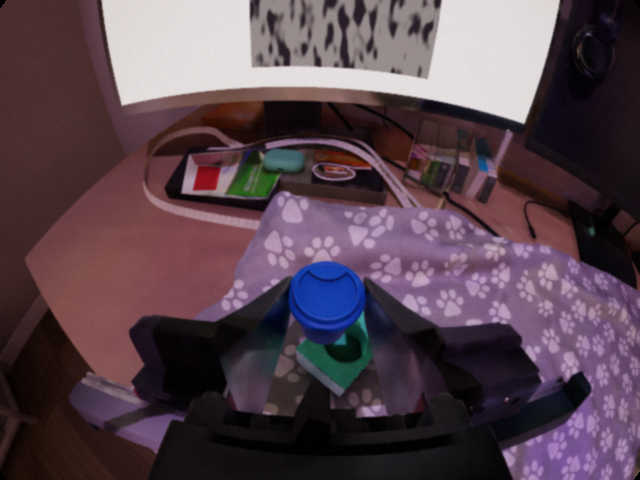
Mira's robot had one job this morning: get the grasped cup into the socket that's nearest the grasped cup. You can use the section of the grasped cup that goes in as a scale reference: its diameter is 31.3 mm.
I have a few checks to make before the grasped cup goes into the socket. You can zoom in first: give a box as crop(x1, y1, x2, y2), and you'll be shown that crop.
crop(260, 270, 400, 410)
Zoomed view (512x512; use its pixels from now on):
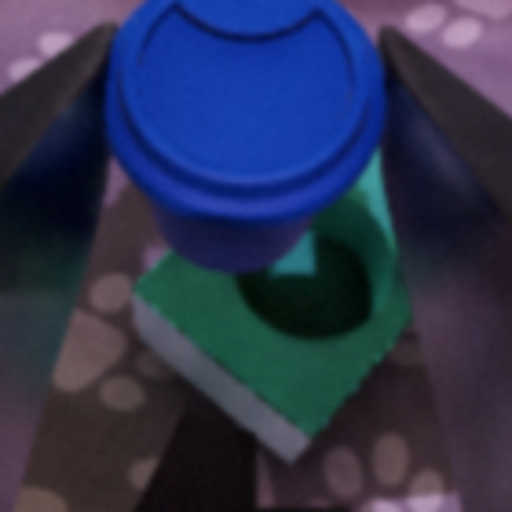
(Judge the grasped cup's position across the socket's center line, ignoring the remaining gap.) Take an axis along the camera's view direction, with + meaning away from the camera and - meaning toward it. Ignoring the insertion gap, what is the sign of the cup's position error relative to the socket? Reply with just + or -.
-
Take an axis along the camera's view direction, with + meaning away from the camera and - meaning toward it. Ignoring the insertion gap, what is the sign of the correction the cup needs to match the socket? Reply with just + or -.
+
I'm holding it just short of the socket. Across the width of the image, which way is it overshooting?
To the left.
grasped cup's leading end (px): (231, 199)
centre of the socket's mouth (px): (313, 262)
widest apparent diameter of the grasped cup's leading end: 162 px
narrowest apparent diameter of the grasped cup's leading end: 147 px
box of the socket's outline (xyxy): [233, 189, 393, 339]
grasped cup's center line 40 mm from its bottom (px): (244, 86)
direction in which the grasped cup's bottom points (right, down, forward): [-0.03, 0.64, 0.77]
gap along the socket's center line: 49 mm
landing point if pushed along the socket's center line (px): (222, 282)
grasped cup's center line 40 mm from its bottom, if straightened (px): (243, 90)
